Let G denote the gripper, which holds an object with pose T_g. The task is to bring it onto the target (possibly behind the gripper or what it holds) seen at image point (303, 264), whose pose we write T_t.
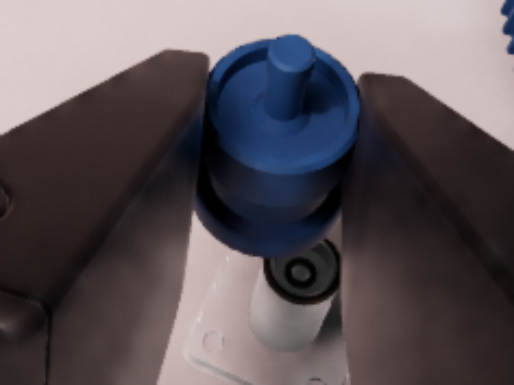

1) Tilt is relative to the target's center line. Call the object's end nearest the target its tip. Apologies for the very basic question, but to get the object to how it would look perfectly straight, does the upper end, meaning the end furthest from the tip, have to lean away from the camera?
No
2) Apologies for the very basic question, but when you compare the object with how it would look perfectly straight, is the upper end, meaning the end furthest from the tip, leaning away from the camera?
Yes
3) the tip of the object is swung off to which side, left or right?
right
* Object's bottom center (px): (266, 188)
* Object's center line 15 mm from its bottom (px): (283, 99)
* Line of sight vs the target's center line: 24°
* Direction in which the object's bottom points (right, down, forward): [-0.05, 0.60, 0.80]
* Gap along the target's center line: 15.3 mm
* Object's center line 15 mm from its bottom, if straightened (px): (288, 106)
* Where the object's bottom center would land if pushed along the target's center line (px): (249, 254)
